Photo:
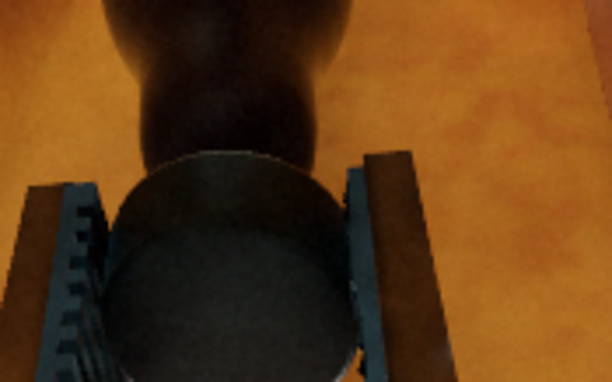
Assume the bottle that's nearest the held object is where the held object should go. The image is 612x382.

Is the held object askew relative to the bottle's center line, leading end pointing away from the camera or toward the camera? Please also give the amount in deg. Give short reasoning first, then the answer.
If it were straight, the held object would be seen about 41° from end-on
It's seen about 41° from end-on
Its tail end leans 41 - 41 = 0°
So: 0°
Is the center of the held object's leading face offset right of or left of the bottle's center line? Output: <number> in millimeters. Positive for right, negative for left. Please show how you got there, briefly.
Leading end at (231, 247), bottle at (228, 172)
Gap along the axis ≈ 21.0 mm
Pushed straight on, it lands at (230, 147)
Its miss has a component of 1.9 px right
Scale that way ≈ 6.94 px/mm
Offset = 1.9 / 6.94 = 0.3 mm
So: 0.3
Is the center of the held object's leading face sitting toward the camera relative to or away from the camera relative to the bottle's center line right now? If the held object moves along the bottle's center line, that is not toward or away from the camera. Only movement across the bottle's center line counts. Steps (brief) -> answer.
Leading end at (231, 247), bottle at (228, 172)
Gap along the axis ≈ 21.0 mm
Pushed straight on, it lands at (230, 147)
Its miss has a component of 25.1 px toward the camera
Scale that way ≈ 5.6 px/mm
Offset = 25.1 / 5.6 = 4.5 mm
So: Toward
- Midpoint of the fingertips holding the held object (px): (228, 238)
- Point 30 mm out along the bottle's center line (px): (230, 324)
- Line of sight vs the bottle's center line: 38°
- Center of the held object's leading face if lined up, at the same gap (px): (229, 273)
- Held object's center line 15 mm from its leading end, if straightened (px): (232, 333)
